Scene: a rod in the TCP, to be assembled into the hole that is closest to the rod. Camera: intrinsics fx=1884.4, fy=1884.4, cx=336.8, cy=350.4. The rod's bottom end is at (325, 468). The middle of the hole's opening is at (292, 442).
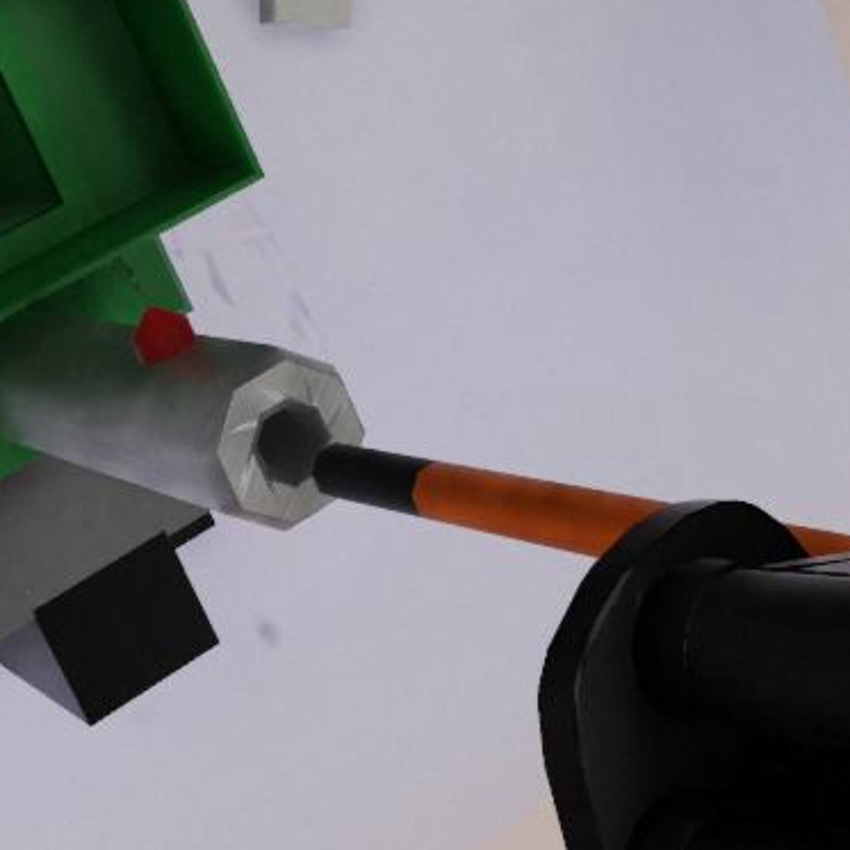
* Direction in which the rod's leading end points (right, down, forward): [-0.50, -0.05, 0.87]
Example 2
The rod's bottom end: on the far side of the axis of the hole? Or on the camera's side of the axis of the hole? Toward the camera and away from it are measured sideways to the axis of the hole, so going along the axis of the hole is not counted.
Far side
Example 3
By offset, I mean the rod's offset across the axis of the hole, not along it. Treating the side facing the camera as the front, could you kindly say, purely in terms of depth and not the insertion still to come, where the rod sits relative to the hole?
Behind it
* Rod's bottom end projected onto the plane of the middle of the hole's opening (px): (305, 463)
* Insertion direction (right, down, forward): [-0.47, -0.07, 0.88]
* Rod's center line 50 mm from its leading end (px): (547, 513)
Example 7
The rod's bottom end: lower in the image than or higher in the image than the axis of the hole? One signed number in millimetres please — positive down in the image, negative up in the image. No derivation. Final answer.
+2.3
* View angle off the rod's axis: 30°
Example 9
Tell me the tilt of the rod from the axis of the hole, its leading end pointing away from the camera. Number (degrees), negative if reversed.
-2
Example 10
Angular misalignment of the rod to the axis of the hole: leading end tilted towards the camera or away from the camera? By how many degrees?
Towards, 2°
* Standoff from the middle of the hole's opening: 5.8 mm
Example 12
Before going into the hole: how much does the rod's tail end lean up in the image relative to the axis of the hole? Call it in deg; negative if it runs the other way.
+1
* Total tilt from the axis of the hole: 2°
